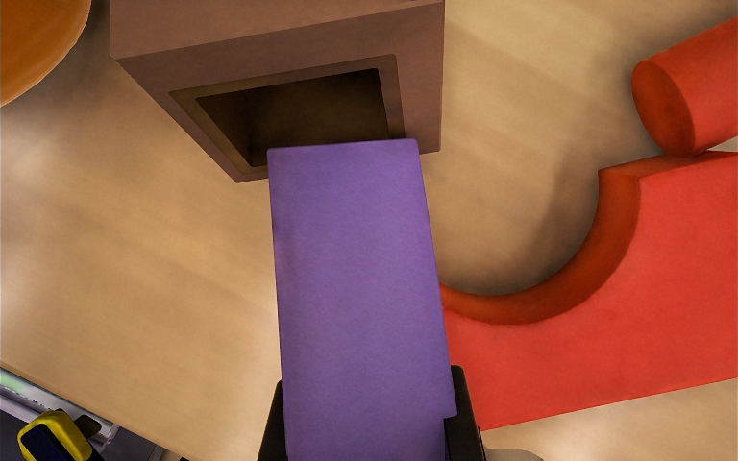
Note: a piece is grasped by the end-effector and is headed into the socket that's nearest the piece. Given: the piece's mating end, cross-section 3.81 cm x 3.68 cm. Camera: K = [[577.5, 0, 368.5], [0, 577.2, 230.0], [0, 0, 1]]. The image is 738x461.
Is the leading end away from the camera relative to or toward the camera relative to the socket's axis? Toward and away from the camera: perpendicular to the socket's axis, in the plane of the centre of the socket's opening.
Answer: away
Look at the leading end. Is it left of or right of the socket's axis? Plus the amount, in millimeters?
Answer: 7 mm right
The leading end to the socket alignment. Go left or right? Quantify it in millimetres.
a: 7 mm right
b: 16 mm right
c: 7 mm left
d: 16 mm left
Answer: c
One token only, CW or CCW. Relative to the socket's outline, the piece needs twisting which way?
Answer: CCW
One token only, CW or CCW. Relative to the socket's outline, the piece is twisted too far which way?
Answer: CW
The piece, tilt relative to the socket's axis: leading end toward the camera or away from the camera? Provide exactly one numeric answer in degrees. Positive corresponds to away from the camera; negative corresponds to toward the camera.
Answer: +1
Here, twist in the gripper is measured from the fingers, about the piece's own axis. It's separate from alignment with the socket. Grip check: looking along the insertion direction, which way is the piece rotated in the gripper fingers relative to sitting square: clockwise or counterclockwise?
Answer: Clockwise
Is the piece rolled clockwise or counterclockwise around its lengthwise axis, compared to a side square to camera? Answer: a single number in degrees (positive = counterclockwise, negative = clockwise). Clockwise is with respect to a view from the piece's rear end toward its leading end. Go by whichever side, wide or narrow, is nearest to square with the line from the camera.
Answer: -4
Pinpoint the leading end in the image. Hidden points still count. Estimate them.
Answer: (340, 172)
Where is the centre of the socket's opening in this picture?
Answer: (305, 125)
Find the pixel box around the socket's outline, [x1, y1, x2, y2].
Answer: [193, 67, 391, 167]
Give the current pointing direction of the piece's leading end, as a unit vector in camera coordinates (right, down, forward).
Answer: [-0.12, -0.95, 0.28]
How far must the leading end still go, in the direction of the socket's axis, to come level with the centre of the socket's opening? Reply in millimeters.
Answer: 3 mm
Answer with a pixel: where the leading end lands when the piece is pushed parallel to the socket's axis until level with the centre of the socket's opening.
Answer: (338, 162)
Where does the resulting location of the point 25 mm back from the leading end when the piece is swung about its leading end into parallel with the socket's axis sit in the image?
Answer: (350, 261)
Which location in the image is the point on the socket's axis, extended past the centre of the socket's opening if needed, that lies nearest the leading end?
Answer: (306, 135)
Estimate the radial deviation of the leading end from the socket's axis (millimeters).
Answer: 26
